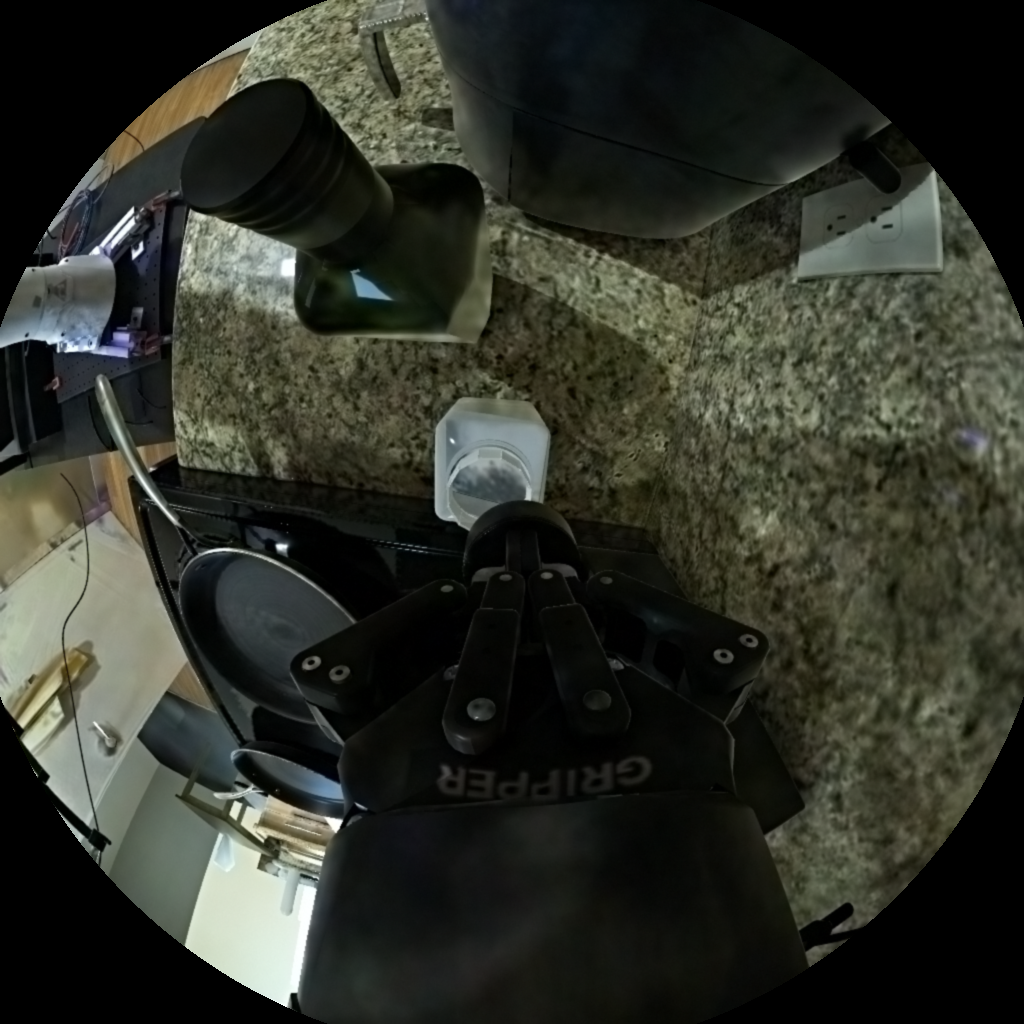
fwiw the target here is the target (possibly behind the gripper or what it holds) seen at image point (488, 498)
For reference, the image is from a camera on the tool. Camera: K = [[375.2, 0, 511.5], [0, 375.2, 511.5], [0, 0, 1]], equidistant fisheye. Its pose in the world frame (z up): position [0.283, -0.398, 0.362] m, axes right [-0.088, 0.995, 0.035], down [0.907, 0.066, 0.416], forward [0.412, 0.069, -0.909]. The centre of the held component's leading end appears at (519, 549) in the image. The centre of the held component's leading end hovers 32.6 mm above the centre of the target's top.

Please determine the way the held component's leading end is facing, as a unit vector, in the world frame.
[0.00, -0.02, -1.00]

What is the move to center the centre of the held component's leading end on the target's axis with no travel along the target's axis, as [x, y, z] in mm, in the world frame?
[-13.4, -17.2, 0.0]

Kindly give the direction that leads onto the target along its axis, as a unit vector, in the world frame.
[0.00, 0.00, -1.00]

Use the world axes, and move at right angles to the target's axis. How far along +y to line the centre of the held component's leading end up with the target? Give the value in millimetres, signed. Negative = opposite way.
-17.2

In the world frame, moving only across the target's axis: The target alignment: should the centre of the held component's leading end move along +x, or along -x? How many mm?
-x, 13.4 mm

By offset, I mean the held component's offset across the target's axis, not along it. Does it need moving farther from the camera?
No.

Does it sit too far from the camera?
Yes.
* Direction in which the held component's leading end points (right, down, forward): [-0.05, -0.42, 0.91]
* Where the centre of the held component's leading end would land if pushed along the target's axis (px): (516, 521)
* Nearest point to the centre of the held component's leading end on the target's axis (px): (487, 524)
